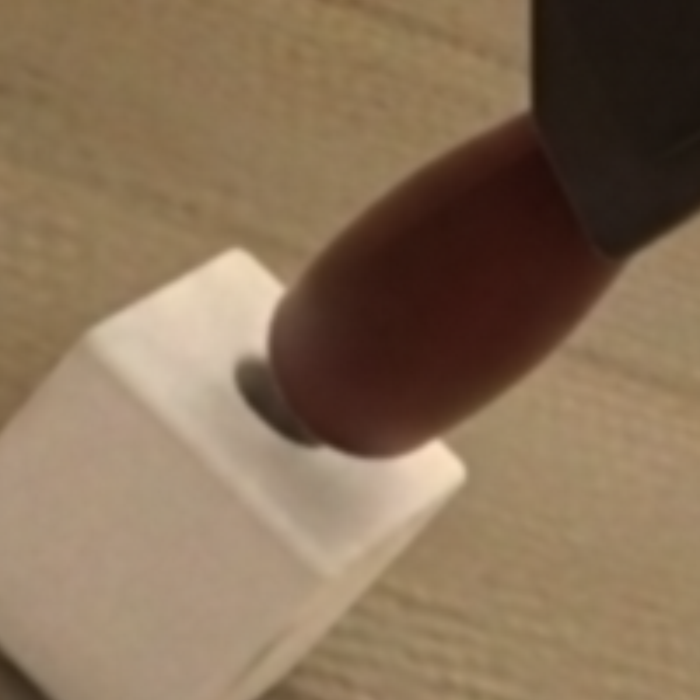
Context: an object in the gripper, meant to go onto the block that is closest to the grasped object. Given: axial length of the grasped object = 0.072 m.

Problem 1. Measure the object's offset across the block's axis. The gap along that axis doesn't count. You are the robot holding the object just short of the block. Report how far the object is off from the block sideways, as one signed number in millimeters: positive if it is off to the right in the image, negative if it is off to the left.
+2 mm
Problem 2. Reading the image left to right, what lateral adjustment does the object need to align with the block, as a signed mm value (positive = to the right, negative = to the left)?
-2 mm
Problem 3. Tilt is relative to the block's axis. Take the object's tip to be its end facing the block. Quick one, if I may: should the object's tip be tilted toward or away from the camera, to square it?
Toward
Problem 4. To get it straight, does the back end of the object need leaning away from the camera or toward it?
Away from the camera
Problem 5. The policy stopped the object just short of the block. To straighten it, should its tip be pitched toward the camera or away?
Its tip should be pitched toward the camera.
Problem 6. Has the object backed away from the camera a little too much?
No
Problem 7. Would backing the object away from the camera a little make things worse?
No
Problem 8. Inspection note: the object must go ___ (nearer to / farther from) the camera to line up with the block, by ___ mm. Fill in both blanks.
Farther from, 1 mm
